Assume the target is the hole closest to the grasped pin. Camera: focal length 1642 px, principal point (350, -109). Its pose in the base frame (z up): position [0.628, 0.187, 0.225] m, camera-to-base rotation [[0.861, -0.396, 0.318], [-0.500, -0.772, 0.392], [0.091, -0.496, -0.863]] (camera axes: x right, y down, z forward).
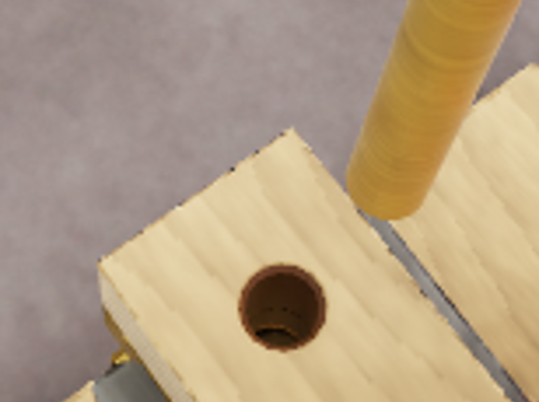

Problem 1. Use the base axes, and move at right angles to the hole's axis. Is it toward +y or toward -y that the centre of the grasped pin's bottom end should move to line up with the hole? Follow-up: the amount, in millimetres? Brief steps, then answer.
Move to the right ≈ -5.4 mm, along [0.72, -0.69, 0.00]
Move further from the camera ≈ -1.2 mm, along [0.69, 0.72, 0.00]
y: -5.4 × -0.69 + -1.2 × 0.72 = 2.9 mm
So: +y, 2.9 mm
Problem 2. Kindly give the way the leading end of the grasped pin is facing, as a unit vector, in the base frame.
[-0.07, -0.02, -1.00]
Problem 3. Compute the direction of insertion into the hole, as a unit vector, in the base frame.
[0.00, 0.00, -1.00]
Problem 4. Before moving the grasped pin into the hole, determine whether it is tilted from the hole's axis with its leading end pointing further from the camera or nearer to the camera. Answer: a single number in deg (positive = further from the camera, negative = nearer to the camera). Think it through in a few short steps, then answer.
If it were straight, the grasped pin would be seen about 21° from end-on
It's seen about 24° from end-on
Its upper end leans 24 - 21 = 3° further from the camera, so its leading end points nearer to the camera
So: -3
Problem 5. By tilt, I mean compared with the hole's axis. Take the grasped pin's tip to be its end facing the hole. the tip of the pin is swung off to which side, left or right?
left
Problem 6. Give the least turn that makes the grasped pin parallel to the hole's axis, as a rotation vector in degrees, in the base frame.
[1, -4, 0]
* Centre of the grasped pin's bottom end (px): (384, 187)
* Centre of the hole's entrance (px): (282, 306)
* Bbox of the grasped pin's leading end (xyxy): [342, 149, 425, 227]
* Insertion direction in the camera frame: [-0.09, 0.50, 0.86]
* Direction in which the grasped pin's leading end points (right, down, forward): [-0.14, 0.54, 0.83]
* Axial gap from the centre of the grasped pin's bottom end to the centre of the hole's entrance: 31.4 mm
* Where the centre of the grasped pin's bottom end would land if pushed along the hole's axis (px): (345, 309)
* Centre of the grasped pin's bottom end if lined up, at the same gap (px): (307, 184)
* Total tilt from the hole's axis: 4°
